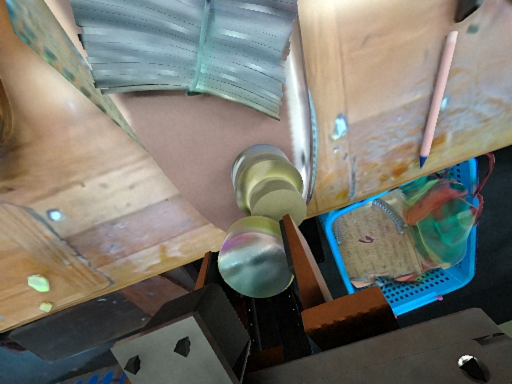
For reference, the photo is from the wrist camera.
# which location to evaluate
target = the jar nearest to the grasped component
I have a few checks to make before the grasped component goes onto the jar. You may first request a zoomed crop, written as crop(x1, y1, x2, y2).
crop(160, 160, 340, 340)
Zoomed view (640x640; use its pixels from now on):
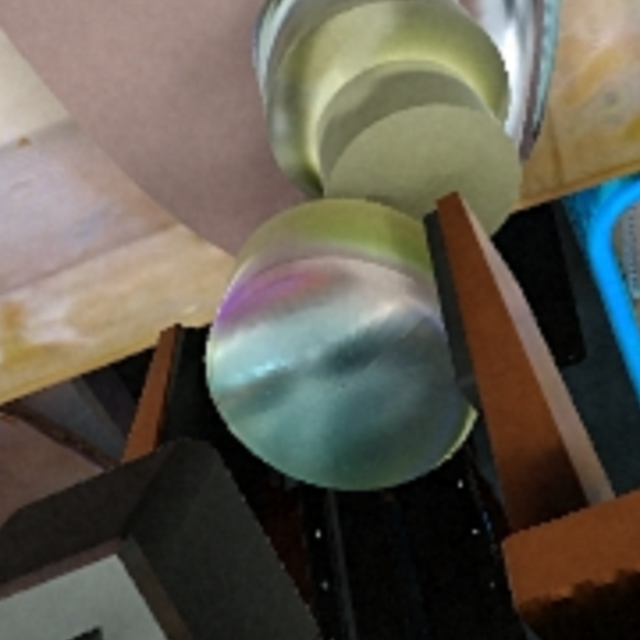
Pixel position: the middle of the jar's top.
[425, 190]
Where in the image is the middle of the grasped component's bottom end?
[350, 310]
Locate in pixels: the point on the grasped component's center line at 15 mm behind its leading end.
[344, 359]
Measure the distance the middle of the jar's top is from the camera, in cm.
14.9 cm
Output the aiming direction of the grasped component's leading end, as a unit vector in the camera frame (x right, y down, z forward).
[0.08, -0.33, 0.94]
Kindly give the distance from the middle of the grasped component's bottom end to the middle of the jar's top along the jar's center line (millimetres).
8
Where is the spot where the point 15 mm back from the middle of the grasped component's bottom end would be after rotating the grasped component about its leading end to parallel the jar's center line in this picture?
[363, 368]
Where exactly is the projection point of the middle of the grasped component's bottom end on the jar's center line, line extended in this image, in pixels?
[436, 214]
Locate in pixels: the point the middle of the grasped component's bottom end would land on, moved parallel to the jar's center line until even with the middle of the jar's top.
[344, 283]
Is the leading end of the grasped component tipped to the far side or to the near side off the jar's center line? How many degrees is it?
12° to the far side
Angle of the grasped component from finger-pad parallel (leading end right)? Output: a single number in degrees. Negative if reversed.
0
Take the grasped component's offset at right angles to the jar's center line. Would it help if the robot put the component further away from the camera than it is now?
No
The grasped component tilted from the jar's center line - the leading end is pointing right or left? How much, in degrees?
10° right
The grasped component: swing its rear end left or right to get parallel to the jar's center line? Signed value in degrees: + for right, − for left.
10
